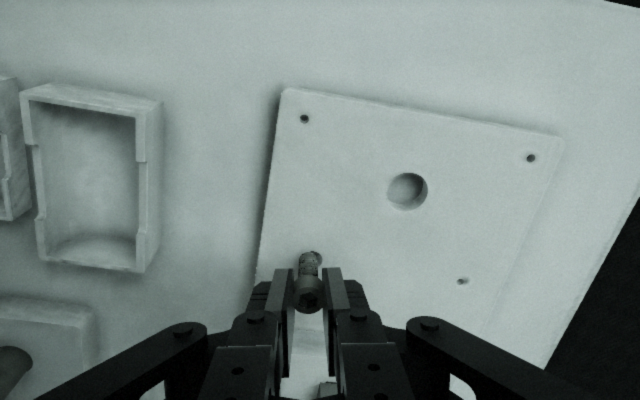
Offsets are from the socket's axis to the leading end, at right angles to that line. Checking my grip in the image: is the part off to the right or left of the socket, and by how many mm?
Left, 1.7 mm

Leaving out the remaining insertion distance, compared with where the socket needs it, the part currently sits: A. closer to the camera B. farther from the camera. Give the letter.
A

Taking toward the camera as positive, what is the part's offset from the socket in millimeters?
1.8 mm

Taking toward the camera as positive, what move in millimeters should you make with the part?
-1.8 mm
